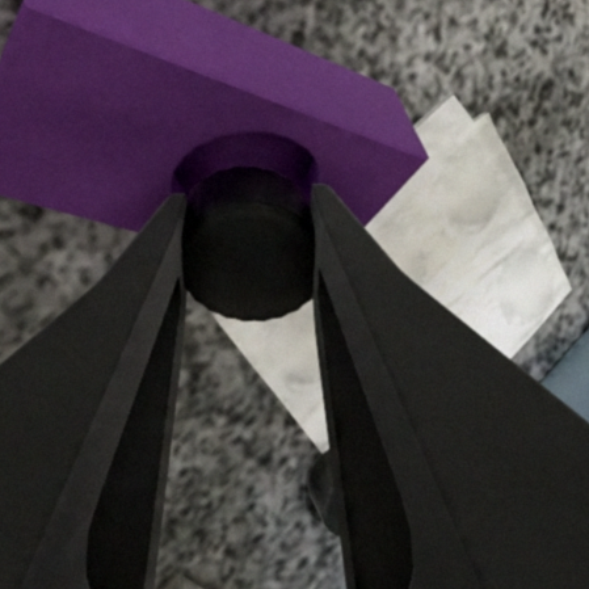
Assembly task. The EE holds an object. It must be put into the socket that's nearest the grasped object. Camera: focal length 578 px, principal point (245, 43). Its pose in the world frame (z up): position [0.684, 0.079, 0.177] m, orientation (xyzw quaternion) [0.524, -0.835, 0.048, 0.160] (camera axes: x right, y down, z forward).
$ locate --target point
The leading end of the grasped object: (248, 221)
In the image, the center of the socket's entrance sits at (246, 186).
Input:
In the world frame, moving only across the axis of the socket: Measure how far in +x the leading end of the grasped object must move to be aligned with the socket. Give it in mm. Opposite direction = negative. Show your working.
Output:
Move right ≈ 0.6 mm, along [-0.29, -0.92, 0.27]
Move away from the camera ≈ -1.5 mm, along [-0.89, 0.16, -0.42]
x: 0.6 × -0.29 + -1.5 × -0.89 = 1.2 mm
Answer: 1.2

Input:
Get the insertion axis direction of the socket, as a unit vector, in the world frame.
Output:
[0.34, -0.37, -0.87]

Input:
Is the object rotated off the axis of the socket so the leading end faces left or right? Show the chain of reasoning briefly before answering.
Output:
Leading end at (248, 221)
10 mm back along its center line: (248, 256)
If it were straight, that would be at (253, 265)
The difference has a component of 3.9 px left
At about 5.49 px/mm, that's 3.9 / 5.49 = 0.7 mm
Its tail end leans asin(0.7 / 10) = 4° that way, so its leading end points right
Answer: right

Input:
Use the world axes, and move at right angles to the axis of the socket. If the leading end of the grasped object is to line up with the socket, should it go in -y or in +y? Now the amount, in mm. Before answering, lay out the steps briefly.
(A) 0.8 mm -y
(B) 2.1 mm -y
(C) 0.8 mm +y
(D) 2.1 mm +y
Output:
Move right ≈ 0.6 mm, along [-0.29, -0.92, 0.27]
Move away from the camera ≈ -1.5 mm, along [-0.89, 0.16, -0.42]
y: 0.6 × -0.92 + -1.5 × 0.16 = -0.8 mm
Answer: A

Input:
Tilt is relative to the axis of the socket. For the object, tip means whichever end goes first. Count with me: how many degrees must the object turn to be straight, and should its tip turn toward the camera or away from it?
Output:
14 degrees, toward the camera.

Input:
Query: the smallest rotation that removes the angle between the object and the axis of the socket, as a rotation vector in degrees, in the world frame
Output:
[0, -13, 6]

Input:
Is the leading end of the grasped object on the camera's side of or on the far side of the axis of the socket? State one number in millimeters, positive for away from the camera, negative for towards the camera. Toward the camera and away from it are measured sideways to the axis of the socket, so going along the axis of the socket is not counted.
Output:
1.5

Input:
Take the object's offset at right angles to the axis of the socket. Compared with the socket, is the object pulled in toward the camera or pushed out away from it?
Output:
Pushed out

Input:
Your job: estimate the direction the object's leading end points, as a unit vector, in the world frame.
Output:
[0.09, -0.38, -0.92]

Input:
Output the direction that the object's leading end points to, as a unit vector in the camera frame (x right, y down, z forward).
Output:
[0.00, -0.34, 0.94]

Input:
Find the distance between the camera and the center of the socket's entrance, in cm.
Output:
12.3 cm

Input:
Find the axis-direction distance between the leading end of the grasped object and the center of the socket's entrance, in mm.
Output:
7.7

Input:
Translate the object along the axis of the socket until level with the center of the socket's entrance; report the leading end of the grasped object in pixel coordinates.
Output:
(244, 191)
